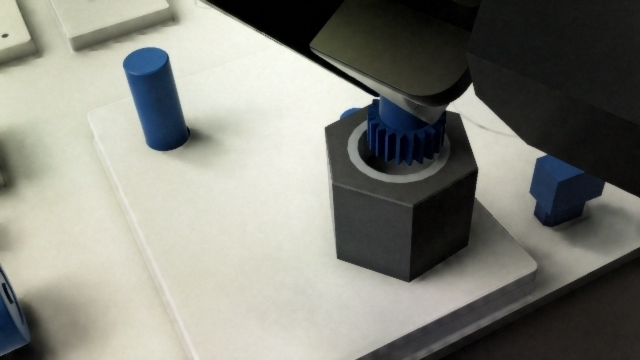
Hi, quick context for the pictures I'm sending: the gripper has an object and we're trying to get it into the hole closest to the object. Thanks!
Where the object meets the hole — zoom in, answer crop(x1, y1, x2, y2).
crop(310, 40, 500, 230)
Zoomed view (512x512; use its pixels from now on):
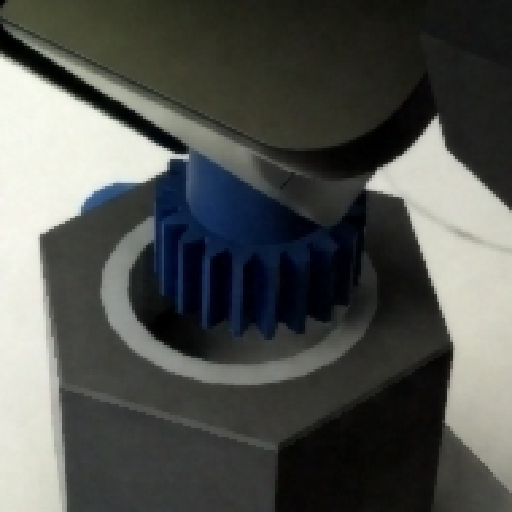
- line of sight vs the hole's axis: 47°
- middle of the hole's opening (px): (238, 285)
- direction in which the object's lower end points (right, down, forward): [0.04, 0.69, 0.72]
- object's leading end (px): (257, 266)
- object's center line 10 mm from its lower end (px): (260, 197)
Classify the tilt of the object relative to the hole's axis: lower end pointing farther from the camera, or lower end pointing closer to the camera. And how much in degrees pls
0°
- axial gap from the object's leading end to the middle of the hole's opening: 1.6 mm
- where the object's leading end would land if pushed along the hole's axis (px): (256, 277)
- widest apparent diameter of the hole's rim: 223 px
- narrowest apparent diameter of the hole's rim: 151 px
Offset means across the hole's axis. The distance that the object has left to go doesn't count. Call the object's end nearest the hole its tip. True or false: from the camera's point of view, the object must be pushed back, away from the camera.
False
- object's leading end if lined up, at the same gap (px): (239, 274)
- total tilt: 1°
